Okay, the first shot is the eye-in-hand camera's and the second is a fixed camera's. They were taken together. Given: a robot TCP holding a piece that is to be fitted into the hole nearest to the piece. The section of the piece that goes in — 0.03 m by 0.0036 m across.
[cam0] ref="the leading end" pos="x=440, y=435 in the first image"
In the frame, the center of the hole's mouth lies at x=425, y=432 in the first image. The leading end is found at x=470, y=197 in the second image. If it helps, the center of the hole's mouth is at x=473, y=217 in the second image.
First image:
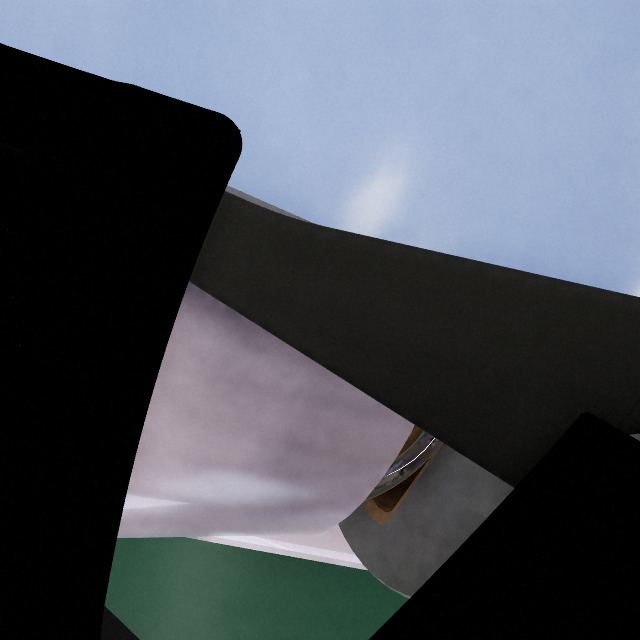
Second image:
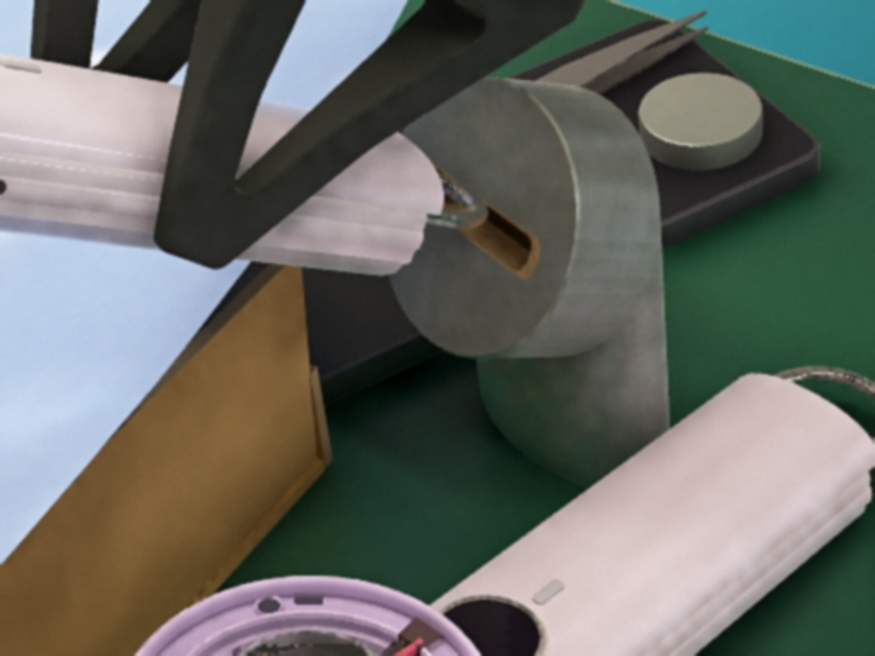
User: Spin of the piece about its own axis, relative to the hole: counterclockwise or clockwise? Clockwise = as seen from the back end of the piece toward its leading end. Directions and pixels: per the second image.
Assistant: Counterclockwise
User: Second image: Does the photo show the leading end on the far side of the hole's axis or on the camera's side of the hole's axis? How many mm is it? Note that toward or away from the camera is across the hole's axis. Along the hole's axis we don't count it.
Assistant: Far side, 0.5 mm
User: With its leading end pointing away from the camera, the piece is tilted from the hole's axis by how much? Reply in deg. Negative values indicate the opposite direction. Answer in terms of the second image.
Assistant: -1
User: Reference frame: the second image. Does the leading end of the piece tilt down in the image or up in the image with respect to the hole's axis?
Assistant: Down
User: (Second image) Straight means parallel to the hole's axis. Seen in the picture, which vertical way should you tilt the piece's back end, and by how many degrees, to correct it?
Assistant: Down, 4°
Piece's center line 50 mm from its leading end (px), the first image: x=193, y=400
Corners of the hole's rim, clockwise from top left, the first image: x=465, y=341, x=494, y=368, x=386, y=518, x=365, y=487
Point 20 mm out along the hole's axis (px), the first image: x=339, y=420
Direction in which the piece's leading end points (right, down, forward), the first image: [0.71, 0.20, 0.68]
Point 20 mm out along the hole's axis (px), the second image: x=399, y=214
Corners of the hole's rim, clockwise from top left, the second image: x=428, y=162, x=535, y=240, x=521, y=275, x=415, y=196
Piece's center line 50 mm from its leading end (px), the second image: x=273, y=167
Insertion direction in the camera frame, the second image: [0.72, -0.01, 0.69]
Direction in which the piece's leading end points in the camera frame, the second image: [0.73, 0.07, 0.68]
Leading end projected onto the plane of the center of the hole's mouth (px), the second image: x=472, y=197
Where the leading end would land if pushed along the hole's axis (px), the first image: x=443, y=436
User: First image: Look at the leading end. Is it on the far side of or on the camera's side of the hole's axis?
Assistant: Camera's side
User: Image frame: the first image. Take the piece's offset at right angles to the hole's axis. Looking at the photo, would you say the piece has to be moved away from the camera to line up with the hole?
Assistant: Yes
